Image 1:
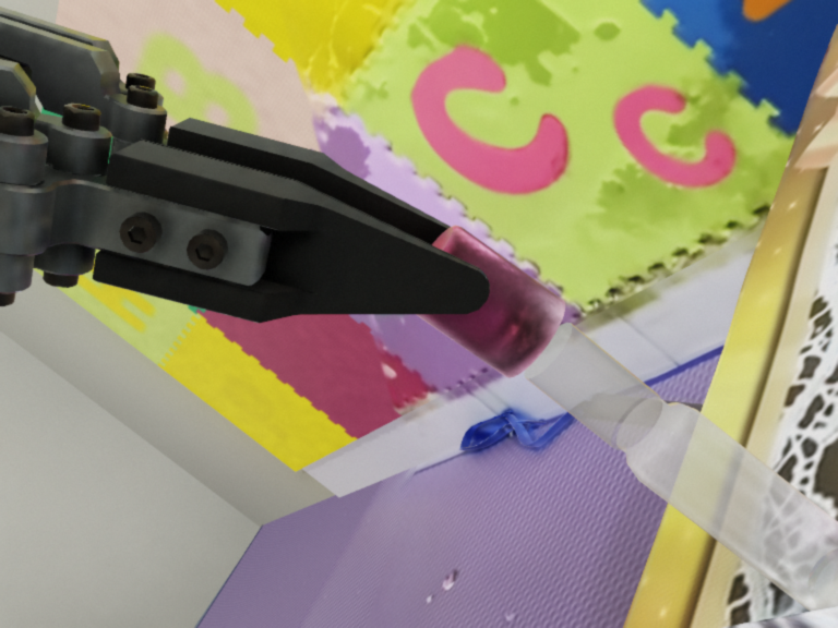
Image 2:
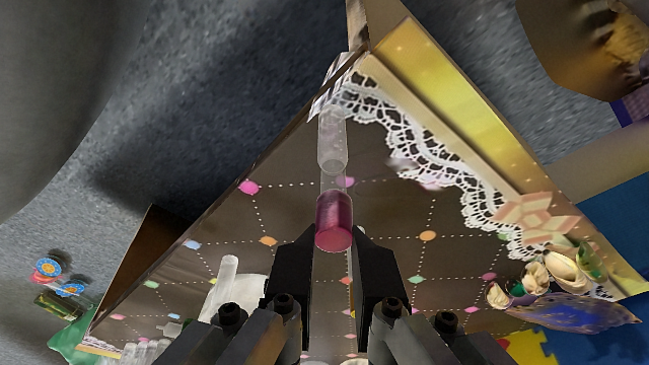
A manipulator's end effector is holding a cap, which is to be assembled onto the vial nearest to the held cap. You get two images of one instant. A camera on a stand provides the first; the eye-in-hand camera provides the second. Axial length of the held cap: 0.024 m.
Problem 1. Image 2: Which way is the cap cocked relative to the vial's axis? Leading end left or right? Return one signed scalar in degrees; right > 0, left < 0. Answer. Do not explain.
1.6

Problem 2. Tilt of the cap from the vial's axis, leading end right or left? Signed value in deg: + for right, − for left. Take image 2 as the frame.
1.6

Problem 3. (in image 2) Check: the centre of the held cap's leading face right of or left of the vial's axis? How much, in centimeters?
Right, 0.03 cm

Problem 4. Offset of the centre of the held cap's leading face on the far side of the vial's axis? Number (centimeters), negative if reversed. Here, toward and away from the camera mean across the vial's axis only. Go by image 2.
0.01

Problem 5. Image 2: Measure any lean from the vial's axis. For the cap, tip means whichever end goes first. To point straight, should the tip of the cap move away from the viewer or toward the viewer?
toward

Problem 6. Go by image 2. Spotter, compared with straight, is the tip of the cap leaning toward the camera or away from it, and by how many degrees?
Away from the camera, 3.2°

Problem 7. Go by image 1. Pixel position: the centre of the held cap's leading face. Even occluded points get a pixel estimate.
(534, 338)

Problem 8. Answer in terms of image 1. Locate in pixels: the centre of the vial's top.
(547, 350)

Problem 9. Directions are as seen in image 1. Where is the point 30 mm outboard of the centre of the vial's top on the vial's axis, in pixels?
(416, 244)

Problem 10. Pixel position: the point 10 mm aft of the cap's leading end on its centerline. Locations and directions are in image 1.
(489, 306)

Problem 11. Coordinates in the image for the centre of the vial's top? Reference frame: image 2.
(333, 197)

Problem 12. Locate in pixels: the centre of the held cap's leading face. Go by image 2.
(334, 202)

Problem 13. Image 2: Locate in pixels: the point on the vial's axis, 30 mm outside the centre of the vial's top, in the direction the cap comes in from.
(334, 250)

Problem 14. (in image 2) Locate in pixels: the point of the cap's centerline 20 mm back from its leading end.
(333, 235)

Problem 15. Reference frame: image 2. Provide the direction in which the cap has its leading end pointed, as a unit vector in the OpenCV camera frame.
[0.04, -0.66, 0.75]

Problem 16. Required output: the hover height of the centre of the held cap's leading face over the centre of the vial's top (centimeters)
0.32 cm

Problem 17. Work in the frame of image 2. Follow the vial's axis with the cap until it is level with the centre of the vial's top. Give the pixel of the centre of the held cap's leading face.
(334, 197)

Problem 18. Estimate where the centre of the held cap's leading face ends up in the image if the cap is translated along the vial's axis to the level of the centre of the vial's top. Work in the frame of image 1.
(548, 349)

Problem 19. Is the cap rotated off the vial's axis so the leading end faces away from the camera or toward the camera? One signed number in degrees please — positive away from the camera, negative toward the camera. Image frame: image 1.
1.0

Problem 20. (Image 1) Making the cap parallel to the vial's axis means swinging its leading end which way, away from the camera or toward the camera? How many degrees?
Toward, 1.0°
